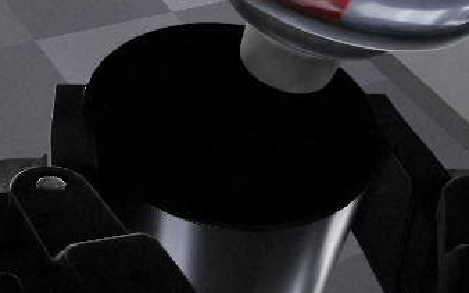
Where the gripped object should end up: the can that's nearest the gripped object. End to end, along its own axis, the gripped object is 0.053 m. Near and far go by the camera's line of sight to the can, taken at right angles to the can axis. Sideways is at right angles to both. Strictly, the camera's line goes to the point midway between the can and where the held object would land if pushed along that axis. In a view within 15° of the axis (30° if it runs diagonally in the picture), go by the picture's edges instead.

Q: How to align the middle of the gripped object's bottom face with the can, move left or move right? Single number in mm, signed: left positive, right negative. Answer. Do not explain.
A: -5.3
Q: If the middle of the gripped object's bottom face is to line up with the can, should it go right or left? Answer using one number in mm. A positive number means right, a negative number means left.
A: 5.3
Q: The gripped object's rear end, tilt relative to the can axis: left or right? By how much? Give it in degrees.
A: 7° right
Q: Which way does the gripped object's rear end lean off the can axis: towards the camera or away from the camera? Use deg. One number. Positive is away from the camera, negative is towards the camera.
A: 4
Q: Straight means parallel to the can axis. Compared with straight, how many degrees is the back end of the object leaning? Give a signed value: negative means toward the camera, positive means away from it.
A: +4°
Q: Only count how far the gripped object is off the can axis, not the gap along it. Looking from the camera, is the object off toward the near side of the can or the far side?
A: Near side
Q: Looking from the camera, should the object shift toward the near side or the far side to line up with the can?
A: Far side
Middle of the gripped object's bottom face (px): [230, 113]
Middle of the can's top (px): [284, 64]
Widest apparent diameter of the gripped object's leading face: 303 px
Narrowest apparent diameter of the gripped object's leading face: 203 px
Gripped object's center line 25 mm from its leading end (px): [210, 205]
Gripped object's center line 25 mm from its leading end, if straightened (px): [192, 205]
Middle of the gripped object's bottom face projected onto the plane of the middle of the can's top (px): [243, 82]
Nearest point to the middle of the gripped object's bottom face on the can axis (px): [270, 95]
